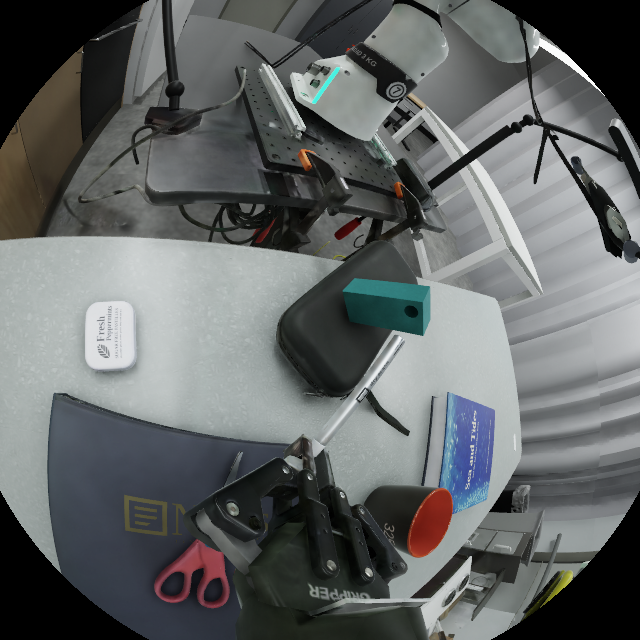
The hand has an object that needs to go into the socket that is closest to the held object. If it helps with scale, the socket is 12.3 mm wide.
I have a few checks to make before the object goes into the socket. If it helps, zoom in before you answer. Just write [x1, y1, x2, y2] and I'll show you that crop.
[320, 290, 420, 390]
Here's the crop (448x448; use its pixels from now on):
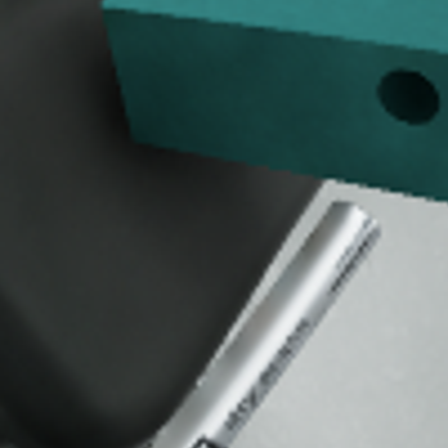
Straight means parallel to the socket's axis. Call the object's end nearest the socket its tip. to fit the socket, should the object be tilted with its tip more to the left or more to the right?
left
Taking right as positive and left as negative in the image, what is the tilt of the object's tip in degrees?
6°
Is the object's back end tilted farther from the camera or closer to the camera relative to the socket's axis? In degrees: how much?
23° farther
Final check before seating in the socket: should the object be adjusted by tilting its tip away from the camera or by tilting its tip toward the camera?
It should be adjusted by tilting its tip 23° away from the camera.
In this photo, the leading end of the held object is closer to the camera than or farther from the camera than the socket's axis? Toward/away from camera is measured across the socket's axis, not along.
farther
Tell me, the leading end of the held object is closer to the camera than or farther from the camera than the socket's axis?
farther
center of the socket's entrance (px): (408, 97)
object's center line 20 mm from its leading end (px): (293, 308)
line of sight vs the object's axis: 70°
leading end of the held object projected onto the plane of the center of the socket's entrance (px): (404, 130)
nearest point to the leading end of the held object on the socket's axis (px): (362, 183)
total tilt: 24°
